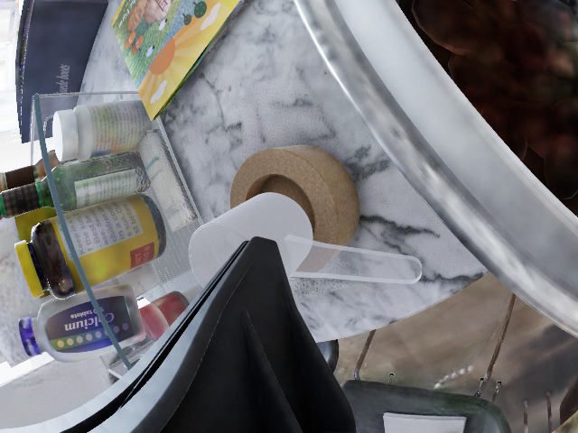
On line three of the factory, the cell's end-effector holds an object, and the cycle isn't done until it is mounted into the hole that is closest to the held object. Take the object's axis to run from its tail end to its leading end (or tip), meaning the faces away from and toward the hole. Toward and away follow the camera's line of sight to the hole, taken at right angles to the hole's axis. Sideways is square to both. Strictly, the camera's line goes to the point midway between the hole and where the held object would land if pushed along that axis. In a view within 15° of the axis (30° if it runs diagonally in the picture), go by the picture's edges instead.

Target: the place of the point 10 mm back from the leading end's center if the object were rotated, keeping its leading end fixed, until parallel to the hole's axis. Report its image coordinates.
(266, 234)

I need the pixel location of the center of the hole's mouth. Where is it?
(276, 216)

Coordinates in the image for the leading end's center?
(277, 229)

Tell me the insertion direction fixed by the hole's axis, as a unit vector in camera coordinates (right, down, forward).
[0.56, -0.27, 0.78]

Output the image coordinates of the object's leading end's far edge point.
(251, 241)

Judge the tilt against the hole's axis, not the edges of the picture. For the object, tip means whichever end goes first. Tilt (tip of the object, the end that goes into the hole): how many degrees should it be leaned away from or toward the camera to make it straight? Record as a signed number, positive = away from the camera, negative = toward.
-6°

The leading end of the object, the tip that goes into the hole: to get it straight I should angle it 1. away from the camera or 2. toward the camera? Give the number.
2

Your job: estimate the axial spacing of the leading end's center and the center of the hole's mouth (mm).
5

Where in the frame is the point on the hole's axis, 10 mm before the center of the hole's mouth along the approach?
(266, 221)

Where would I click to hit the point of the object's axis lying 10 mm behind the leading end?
(269, 236)

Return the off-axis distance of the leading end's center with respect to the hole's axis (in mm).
7
